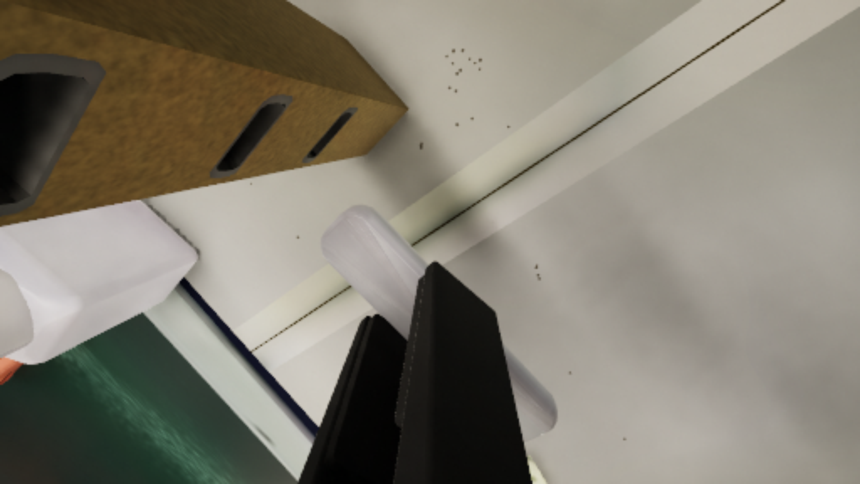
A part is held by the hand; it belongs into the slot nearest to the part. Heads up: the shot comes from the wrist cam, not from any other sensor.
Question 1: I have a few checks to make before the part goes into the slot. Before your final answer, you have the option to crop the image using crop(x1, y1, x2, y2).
crop(150, 60, 420, 330)
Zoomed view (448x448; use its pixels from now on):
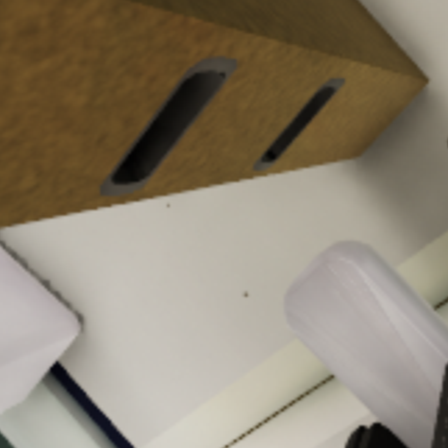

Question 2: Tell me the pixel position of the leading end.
[307, 265]

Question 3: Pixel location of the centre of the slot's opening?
[166, 129]

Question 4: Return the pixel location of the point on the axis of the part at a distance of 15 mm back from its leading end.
[370, 330]

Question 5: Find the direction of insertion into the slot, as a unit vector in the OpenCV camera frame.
[-0.68, -0.72, -0.11]

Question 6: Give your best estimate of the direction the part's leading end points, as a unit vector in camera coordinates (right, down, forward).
[-0.68, -0.72, -0.12]

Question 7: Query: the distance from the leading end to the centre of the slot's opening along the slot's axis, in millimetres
26

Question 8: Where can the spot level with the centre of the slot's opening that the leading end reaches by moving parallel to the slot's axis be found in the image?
[194, 148]

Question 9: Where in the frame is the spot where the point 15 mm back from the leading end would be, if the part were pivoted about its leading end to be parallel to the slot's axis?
[370, 330]

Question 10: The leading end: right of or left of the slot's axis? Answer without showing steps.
Right

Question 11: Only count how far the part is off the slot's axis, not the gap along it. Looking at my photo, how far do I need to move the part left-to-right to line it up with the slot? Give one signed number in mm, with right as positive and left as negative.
-1 mm

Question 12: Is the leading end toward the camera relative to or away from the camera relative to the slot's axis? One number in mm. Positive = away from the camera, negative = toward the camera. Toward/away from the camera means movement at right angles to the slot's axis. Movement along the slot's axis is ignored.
12

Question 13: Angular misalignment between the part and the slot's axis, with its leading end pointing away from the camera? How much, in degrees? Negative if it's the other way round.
-1

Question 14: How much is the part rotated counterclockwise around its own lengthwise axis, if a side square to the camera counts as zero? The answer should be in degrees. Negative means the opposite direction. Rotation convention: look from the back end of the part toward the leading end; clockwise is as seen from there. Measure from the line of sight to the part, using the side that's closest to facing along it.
32

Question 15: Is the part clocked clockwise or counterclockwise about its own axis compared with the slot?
Counterclockwise
